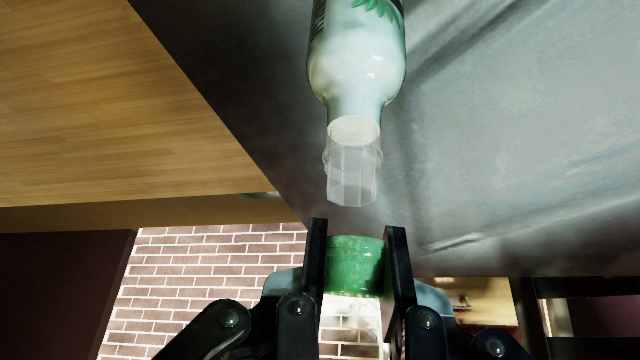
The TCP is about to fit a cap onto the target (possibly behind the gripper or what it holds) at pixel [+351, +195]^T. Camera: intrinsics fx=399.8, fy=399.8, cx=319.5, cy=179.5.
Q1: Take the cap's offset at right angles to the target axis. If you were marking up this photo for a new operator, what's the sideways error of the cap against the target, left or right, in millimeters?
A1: Right, 1.7 mm
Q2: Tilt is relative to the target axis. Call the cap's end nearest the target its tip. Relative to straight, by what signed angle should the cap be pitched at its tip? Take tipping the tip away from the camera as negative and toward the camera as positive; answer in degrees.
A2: -10°
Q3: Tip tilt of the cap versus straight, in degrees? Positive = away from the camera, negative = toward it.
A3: -10°
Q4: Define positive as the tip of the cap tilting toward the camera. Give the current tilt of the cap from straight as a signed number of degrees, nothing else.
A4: 10
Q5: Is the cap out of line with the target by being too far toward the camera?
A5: No
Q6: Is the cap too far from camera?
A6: Yes
